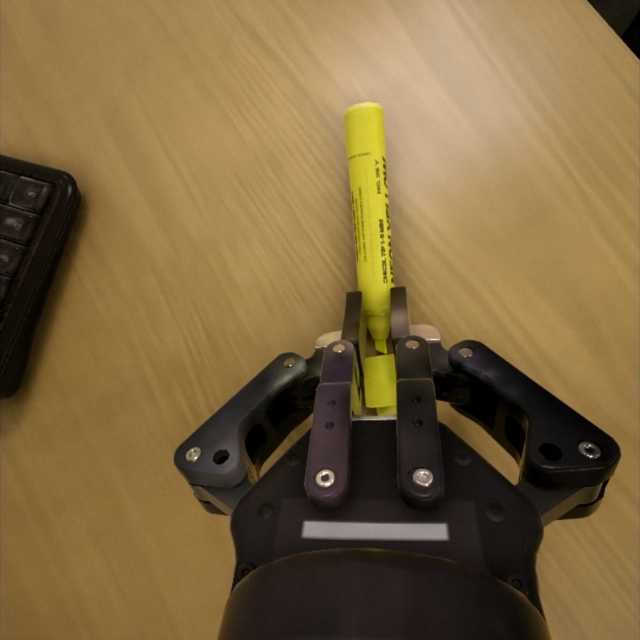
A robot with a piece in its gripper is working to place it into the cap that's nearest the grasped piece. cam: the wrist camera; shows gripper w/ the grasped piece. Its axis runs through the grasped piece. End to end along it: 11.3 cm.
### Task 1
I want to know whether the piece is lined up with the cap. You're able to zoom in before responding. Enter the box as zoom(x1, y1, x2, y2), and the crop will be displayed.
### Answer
zoom(330, 270, 430, 370)
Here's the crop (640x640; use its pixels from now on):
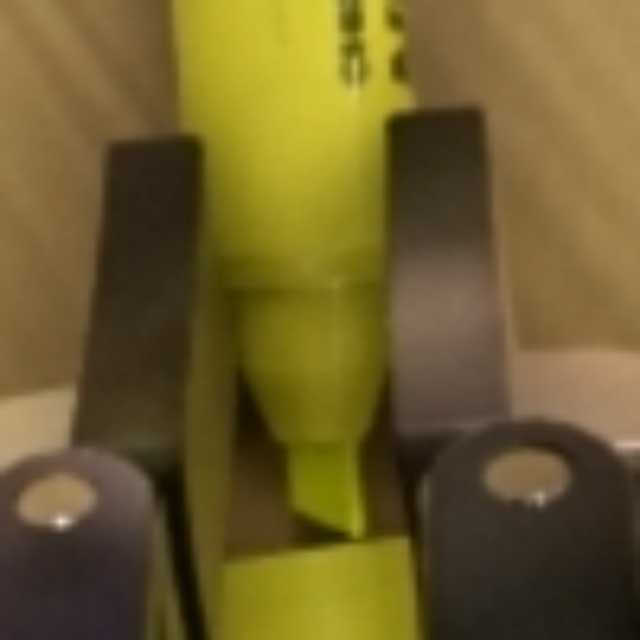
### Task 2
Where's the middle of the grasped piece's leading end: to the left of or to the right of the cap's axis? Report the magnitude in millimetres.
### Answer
2 mm right
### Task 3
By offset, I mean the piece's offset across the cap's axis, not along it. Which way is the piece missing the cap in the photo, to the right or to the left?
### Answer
It's missing it to the right.
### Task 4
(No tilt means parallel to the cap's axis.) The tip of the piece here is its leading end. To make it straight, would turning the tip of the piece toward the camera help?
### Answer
Yes
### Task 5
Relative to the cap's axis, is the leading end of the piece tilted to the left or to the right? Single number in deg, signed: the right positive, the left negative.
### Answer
-5
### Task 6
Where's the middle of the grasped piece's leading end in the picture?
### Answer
x=340, y=535
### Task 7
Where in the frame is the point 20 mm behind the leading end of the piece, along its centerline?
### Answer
x=321, y=271
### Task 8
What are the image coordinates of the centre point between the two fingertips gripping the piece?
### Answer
x=305, y=241
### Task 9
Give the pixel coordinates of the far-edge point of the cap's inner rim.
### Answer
x=311, y=552
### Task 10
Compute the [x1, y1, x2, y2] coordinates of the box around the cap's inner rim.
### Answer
[222, 538, 399, 564]
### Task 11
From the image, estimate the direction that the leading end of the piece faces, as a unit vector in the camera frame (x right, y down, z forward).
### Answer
[0.09, 0.99, 0.11]
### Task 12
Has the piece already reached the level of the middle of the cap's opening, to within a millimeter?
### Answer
yes
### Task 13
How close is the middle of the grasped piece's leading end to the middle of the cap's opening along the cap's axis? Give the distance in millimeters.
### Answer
1 mm
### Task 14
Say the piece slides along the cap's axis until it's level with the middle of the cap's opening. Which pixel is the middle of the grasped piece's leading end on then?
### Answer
x=342, y=547
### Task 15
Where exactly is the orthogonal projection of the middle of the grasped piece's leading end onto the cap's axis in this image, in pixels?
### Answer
x=308, y=539
